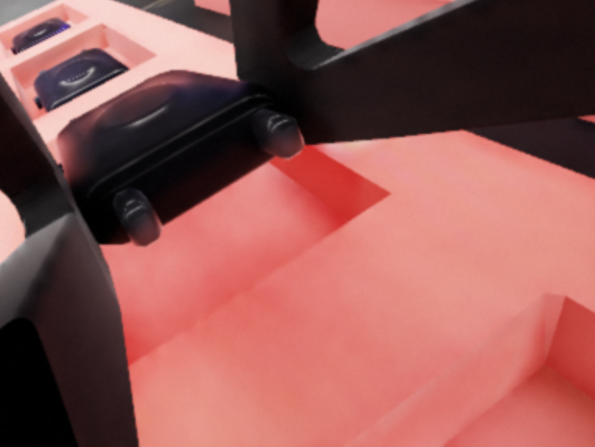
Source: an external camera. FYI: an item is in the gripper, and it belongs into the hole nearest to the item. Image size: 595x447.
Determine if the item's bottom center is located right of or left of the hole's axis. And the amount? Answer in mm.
1.0 mm right
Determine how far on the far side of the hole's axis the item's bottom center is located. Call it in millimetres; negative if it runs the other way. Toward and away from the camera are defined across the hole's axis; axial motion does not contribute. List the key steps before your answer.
Bottom at (159, 153), hole at (158, 165)
Gap along the axis ≈ 7.8 mm
Pushed straight in, it lands at (171, 183)
Its miss has a component of 21.7 px toward the camera
Scale that way ≈ 3.44 px/mm
Offset = 21.7 / 3.44 = 6.3 mm
Final answer: -6.3
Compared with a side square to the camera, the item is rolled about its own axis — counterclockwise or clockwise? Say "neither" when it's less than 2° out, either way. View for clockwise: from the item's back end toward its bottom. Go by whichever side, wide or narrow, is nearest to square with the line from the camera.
counterclockwise
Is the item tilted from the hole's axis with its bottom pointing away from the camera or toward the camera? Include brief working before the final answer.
Bottom at (159, 153)
10 mm back along its center line: (136, 106)
If it were straight, that would be at (142, 110)
The difference has a component of 6.9 px away from the camera
At about 2.94 px/mm, that's 6.9 / 2.94 = 2.3 mm
Its back end leans asin(2.3 / 10) = 13° that way, so its bottom points toward the camera
Final answer: toward
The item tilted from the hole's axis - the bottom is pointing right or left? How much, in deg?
4° right
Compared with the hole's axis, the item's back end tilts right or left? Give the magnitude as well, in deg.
4° left
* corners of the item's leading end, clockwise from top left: (63, 163), (188, 94), (319, 136), (103, 269)
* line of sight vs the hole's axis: 50°
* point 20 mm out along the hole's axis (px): (127, 86)
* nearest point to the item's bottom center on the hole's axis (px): (147, 136)
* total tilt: 14°
